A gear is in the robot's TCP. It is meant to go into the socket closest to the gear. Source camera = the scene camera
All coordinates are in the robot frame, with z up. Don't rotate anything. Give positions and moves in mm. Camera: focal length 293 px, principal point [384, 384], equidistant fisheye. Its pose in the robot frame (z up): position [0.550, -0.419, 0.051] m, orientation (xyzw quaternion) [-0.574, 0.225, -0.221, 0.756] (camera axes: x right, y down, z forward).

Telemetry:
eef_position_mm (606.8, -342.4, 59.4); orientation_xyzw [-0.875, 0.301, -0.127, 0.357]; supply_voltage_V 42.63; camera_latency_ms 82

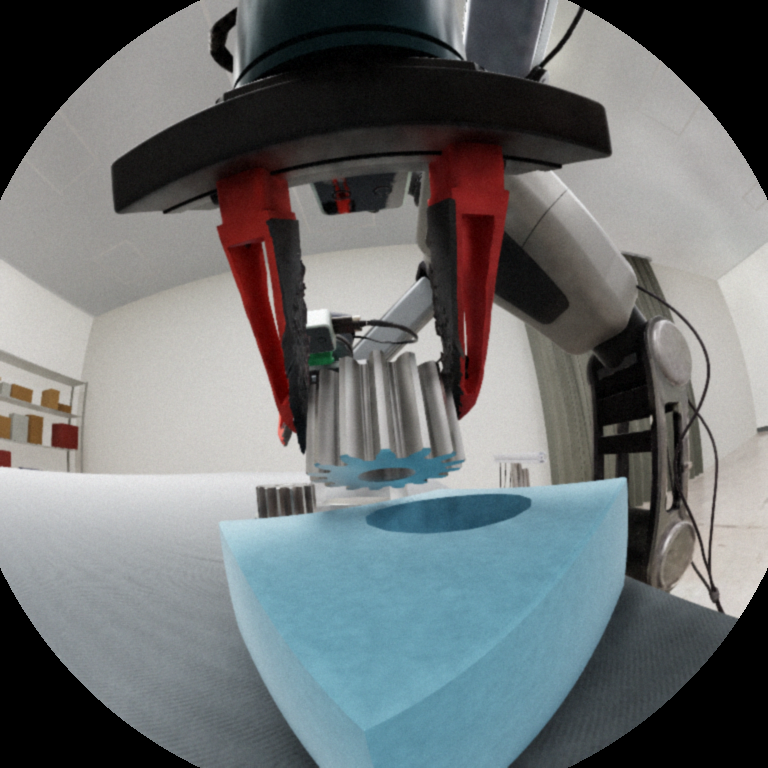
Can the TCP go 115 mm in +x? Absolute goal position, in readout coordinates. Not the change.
(721.8, -342.4, 59.4)
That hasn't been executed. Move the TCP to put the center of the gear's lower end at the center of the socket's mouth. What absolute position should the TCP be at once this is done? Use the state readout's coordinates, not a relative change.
(618.3, -352.9, 48.4)
